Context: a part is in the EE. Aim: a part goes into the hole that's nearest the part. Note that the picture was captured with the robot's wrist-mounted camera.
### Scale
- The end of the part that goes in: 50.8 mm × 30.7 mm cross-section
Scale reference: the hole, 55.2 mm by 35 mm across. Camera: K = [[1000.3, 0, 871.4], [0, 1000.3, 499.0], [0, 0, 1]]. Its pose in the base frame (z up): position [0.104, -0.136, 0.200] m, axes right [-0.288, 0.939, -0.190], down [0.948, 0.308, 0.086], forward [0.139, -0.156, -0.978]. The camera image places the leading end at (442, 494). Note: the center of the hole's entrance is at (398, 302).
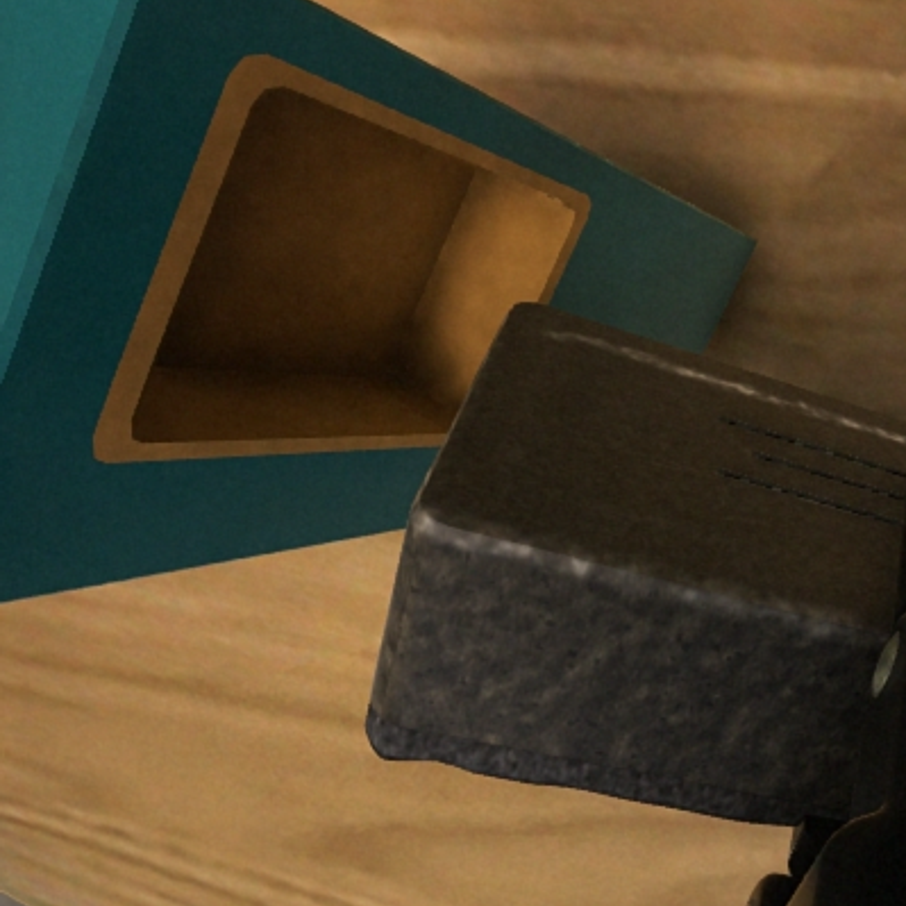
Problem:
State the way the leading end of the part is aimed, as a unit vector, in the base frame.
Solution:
[-0.03, -0.89, 0.45]

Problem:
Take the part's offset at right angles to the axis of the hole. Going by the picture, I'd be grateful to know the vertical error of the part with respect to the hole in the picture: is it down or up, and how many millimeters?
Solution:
Down, 15.8 mm

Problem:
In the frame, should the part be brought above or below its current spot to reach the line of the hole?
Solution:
Above

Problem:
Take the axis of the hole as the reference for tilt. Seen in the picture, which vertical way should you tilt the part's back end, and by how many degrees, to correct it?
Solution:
Down, 15.9°

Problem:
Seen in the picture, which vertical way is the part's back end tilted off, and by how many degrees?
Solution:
Up, 15.9°

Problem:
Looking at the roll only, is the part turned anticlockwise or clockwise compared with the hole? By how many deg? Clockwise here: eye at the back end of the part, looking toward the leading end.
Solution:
Anticlockwise, 17.7 deg

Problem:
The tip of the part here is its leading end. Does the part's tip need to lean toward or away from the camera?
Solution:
It needs to lean away from the camera.

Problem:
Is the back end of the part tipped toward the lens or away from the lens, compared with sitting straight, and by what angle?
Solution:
Away from the lens, 23.2°

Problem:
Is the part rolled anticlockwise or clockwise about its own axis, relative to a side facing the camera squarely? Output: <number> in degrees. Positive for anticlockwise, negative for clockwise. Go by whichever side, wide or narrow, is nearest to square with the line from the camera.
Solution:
+35.0
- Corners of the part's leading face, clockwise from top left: (512, 292), (465, 485), (352, 753), (404, 509)
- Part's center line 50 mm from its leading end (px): (860, 602)
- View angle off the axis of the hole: 55.9 deg
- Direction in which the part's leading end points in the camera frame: [-0.92, -0.27, -0.30]
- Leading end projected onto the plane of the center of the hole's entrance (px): (324, 423)
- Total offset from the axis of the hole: 15.8 mm
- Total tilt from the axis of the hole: 27.9 deg
